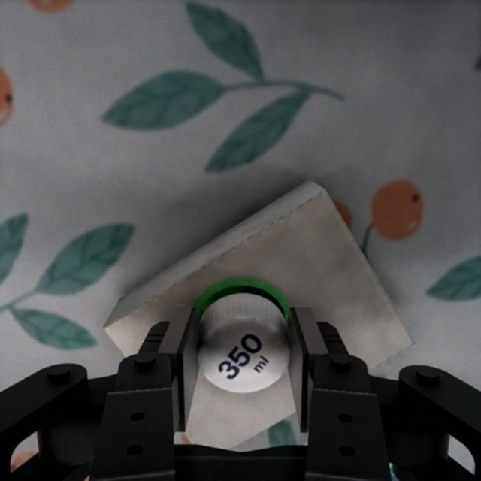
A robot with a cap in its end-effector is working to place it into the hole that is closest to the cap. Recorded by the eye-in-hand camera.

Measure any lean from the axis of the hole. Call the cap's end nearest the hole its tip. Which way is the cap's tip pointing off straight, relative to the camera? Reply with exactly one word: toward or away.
toward

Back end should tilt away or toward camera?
toward

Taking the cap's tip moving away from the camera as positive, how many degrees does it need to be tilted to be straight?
11°

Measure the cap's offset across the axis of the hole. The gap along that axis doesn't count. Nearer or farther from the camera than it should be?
nearer

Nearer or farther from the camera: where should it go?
farther

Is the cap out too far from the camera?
No
